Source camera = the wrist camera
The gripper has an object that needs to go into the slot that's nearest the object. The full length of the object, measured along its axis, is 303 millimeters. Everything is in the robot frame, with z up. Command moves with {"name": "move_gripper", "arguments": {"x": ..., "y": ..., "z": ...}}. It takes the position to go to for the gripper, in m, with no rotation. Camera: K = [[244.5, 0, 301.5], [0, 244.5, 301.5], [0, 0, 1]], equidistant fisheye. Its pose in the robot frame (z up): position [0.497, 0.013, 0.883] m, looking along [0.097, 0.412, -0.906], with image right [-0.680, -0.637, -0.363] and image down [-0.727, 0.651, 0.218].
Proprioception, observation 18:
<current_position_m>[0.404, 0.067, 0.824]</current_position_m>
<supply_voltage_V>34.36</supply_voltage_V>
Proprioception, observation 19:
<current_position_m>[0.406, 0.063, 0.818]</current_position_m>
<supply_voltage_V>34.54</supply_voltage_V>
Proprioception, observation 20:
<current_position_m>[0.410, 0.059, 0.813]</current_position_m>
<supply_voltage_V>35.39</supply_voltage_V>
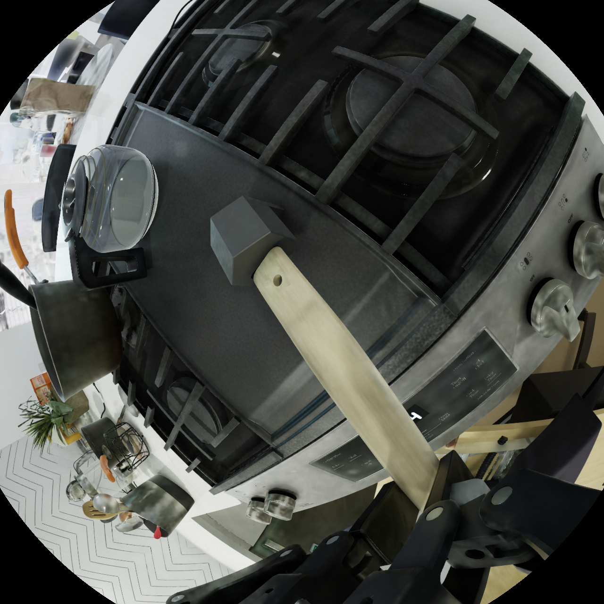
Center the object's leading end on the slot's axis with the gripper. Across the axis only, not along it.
{"name": "move_gripper", "arguments": {"x": 0.409, "y": 0.061, "z": 0.809}}
